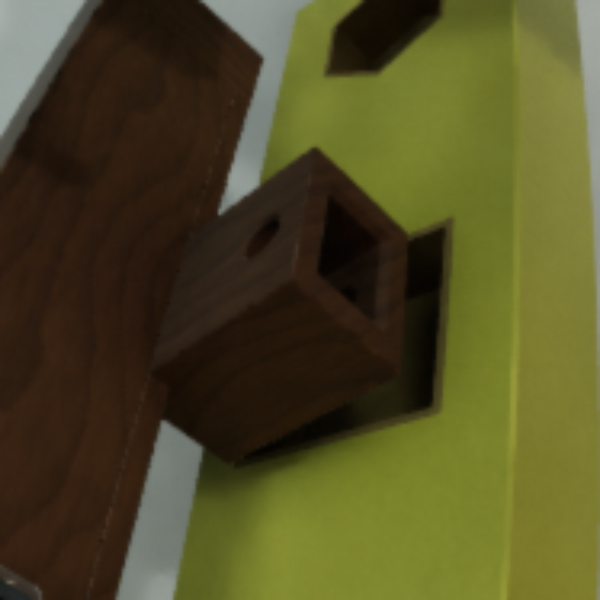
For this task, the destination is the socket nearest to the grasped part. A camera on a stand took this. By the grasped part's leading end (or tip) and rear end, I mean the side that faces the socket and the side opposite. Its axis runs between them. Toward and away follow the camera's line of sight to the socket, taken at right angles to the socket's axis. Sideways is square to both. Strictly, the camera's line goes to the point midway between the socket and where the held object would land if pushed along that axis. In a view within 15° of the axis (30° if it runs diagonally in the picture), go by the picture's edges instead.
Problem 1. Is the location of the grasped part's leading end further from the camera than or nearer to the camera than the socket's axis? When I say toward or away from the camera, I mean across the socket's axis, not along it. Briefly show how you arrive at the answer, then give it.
Leading end at [319, 349], socket at [342, 344]
Gap along the axis ≈ 5.8 mm
Pushed straight in, it lands at [344, 368]
Its miss has a component of 16.5 px nearer to the camera
Scale that way ≈ 4.2 px/mm
Offset = 16.5 / 4.2 = 3.9 mm
=> Nearer
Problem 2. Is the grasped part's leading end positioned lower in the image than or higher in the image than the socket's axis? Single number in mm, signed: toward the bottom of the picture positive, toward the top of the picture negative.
2.6
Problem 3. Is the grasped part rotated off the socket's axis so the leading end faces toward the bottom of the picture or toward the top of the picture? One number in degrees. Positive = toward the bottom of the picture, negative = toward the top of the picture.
2
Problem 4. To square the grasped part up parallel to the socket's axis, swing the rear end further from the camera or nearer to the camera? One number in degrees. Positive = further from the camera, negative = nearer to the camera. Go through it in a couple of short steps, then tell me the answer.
If it were straight, the grasped part would be seen about 53° from end-on
It's seen about 61° from end-on
Its rear end leans 61 - 53 = 8° further from the camera, so its leading end points nearer to the camera
=> -8
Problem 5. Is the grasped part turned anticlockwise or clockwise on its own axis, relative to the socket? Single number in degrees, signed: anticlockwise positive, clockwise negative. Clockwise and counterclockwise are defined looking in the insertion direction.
9
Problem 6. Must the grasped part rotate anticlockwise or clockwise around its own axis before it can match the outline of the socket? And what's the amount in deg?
9° clockwise
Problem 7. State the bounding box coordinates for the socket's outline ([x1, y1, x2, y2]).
[241, 226, 445, 459]
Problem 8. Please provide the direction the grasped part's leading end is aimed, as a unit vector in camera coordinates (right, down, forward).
[0.70, 0.51, 0.51]
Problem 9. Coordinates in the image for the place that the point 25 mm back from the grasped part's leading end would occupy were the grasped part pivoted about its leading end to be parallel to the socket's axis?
[194, 256]
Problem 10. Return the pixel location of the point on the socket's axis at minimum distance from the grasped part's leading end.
[317, 324]
